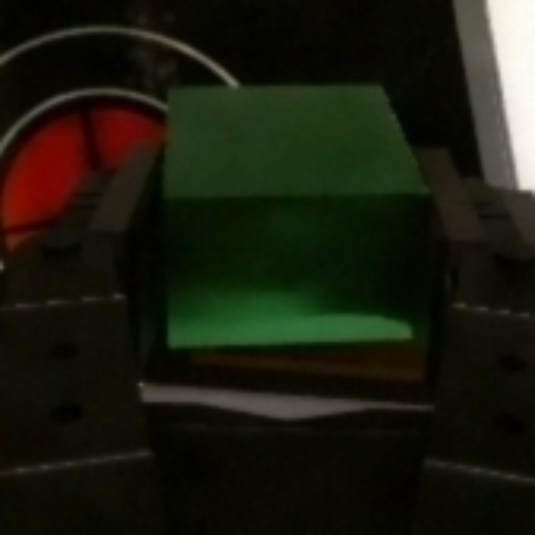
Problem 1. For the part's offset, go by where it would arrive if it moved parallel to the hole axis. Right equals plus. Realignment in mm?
9 mm
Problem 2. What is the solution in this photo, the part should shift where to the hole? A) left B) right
B
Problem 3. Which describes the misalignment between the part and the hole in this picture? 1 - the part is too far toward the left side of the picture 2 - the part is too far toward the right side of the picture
1
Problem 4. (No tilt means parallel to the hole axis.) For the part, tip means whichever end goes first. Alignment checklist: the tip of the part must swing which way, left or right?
left
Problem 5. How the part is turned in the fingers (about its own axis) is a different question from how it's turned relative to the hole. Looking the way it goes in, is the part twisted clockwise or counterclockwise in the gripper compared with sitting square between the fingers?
It's twisted counterclockwise in the gripper.
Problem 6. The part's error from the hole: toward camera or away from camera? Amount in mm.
Toward camera, 4 mm.
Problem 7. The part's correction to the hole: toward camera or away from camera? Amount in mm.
Away from camera, 4 mm.
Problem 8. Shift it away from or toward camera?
Away
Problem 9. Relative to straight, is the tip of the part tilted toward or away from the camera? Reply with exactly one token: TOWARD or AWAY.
AWAY
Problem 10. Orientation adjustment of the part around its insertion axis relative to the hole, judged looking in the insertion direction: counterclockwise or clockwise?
clockwise
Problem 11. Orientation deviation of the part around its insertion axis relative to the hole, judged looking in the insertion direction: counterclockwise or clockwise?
counterclockwise
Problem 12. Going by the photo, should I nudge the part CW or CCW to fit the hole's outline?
Nudge it 6° CW.
